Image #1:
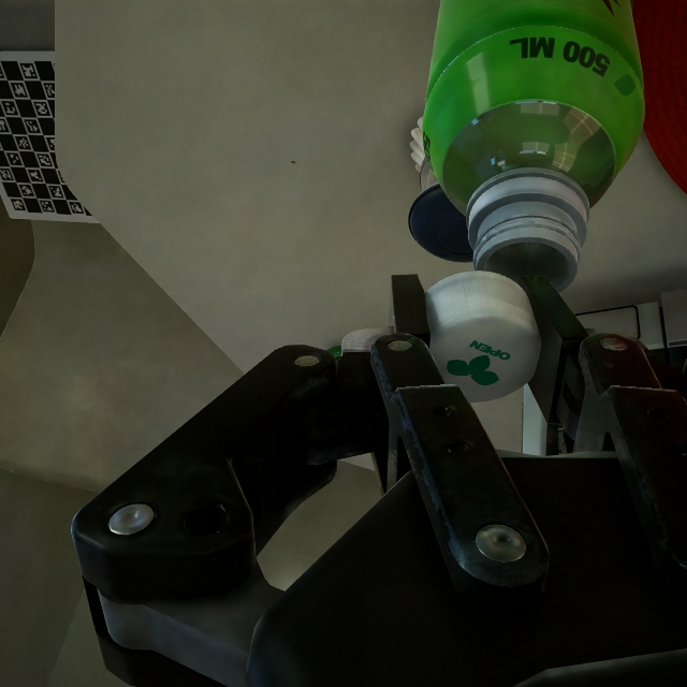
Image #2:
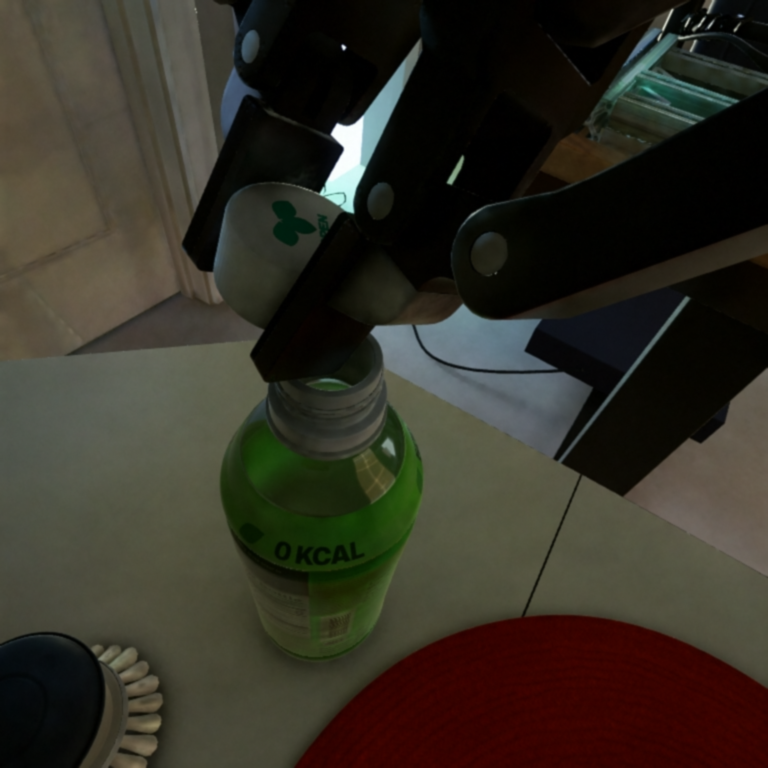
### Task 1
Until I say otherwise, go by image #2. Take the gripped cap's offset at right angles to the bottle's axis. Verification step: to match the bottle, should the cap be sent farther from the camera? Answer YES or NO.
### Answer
NO
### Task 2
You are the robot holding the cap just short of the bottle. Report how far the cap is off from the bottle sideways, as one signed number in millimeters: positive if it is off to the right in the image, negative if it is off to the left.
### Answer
-11 mm
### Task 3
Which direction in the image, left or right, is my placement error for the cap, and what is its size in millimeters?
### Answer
Left, 11 mm
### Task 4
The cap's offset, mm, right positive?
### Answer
-11 mm
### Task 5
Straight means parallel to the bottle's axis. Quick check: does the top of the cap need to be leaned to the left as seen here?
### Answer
Yes.
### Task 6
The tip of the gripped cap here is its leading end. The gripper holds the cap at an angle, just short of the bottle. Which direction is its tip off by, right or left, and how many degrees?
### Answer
Left, 17 degrees
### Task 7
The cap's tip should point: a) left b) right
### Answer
b
